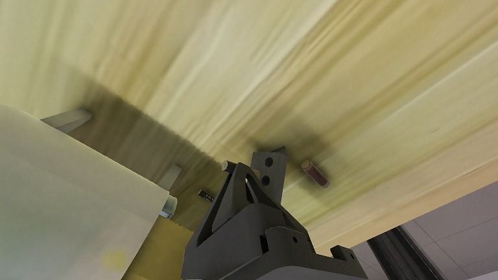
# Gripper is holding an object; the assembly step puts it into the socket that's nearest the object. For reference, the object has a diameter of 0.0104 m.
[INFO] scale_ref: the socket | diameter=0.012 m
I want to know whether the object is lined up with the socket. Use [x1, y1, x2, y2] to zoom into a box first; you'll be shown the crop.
[200, 140, 300, 240]
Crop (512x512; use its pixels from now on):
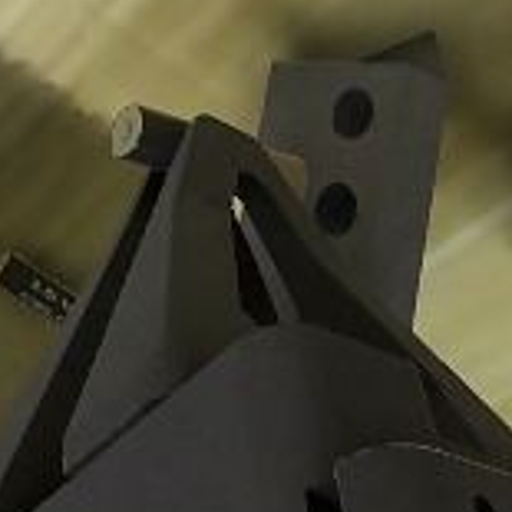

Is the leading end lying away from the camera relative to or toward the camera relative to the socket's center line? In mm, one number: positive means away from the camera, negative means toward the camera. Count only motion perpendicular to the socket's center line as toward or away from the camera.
0.2

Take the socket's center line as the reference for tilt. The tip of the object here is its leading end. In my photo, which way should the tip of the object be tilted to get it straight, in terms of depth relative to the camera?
Away from the camera

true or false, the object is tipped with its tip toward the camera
true

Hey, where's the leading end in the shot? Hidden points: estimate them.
(291, 182)

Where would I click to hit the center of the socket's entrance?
(335, 209)

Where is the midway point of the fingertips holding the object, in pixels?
(205, 147)

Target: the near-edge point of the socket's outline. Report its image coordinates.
(355, 215)

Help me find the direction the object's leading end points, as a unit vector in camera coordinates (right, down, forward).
[0.72, 0.34, 0.61]

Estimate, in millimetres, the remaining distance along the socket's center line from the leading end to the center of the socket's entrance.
15.3 mm

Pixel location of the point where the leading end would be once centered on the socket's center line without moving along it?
(288, 197)

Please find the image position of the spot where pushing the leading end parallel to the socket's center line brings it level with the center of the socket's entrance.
(338, 195)
